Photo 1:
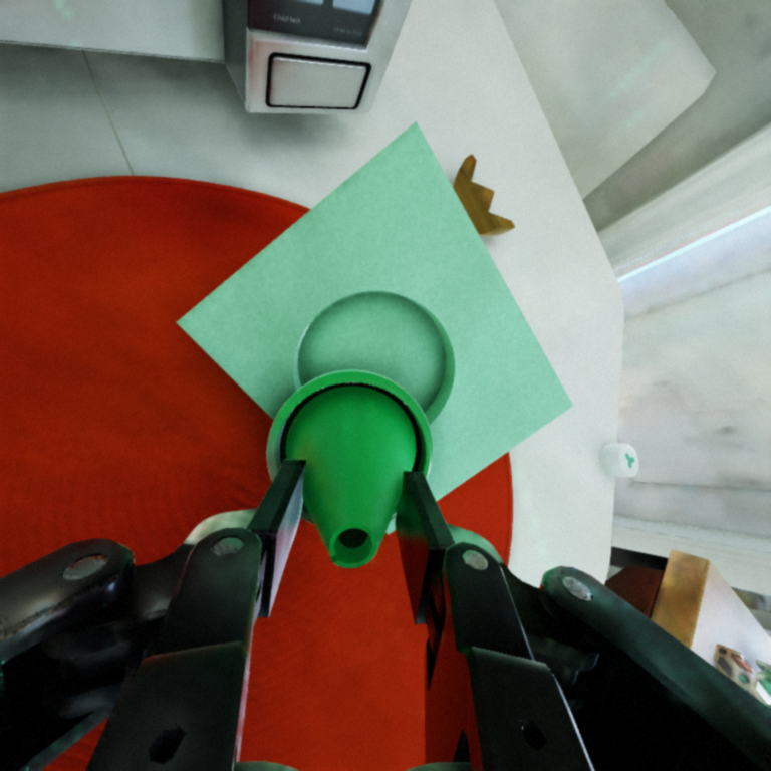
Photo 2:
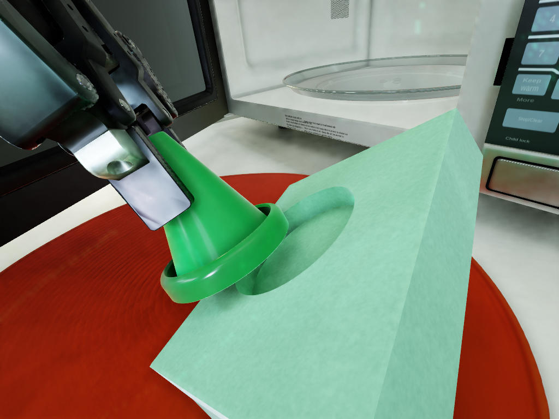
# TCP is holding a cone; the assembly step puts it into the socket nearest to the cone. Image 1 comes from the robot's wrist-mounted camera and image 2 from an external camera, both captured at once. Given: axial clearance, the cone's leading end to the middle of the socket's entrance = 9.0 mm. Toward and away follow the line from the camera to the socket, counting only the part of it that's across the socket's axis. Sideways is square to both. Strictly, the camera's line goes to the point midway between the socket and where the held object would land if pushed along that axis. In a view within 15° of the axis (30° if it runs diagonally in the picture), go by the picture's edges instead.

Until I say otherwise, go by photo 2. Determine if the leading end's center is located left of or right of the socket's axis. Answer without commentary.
Left
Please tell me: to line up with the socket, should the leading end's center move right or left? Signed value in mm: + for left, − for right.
-29.1
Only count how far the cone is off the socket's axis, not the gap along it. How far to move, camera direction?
15.6 mm toward the camera.
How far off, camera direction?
15.6 mm too far from the camera.
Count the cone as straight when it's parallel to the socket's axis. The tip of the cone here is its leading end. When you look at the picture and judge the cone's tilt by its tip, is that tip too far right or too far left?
The tip is too far left.
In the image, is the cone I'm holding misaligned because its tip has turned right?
No
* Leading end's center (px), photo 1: (352, 447)
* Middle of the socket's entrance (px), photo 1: (376, 375)
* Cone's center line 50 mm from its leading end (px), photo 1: (352, 504)
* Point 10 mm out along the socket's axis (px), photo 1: (379, 381)
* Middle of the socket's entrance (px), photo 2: (290, 235)
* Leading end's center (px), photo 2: (230, 255)
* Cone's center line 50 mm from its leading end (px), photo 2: (175, 172)
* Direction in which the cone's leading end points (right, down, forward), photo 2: [0.48, 0.84, 0.26]
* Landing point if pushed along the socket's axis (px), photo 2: (242, 266)
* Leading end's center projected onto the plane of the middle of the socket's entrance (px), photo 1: (351, 438)
